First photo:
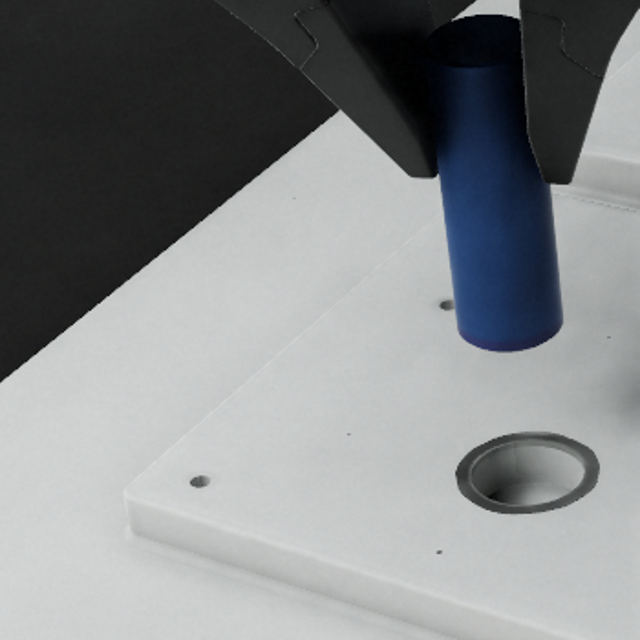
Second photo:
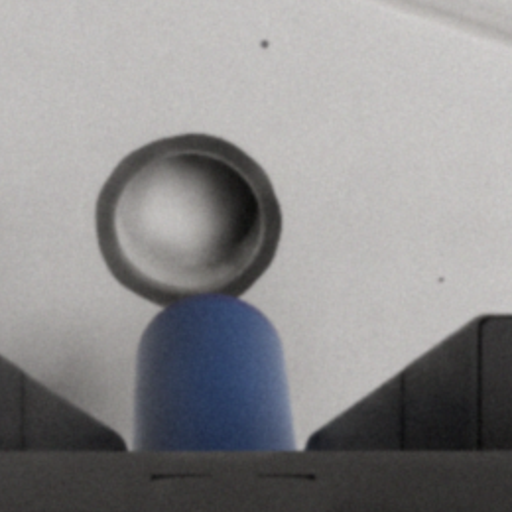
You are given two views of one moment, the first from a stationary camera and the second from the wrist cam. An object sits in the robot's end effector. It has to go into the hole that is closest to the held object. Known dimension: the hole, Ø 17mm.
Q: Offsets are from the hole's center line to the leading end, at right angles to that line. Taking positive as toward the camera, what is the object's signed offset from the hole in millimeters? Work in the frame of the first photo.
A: -7.6 mm
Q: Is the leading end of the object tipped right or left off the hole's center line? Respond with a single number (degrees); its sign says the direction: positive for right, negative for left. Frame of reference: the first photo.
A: 0
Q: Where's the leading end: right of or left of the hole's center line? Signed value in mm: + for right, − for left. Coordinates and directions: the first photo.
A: -0.5
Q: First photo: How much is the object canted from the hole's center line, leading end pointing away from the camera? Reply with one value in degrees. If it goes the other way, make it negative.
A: 1
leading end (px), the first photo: (510, 325)
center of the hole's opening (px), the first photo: (527, 472)
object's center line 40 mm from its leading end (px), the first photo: (487, 95)
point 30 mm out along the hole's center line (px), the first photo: (511, 306)
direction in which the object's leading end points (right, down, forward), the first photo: [0.18, 0.84, 0.52]
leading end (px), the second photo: (210, 361)
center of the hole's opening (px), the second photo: (187, 222)
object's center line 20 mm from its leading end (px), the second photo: (212, 446)
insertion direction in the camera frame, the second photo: [-0.03, -0.26, 0.96]
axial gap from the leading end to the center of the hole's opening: 22.1 mm
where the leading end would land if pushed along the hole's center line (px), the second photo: (207, 280)
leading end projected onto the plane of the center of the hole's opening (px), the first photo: (521, 445)
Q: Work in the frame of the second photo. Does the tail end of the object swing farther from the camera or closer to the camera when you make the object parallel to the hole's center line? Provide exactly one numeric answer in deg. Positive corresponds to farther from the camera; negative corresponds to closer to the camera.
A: 1
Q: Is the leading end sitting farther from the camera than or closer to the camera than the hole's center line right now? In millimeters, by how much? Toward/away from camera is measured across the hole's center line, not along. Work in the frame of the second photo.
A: farther, 7.3 mm
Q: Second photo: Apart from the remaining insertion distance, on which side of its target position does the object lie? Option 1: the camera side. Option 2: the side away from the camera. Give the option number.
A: 2
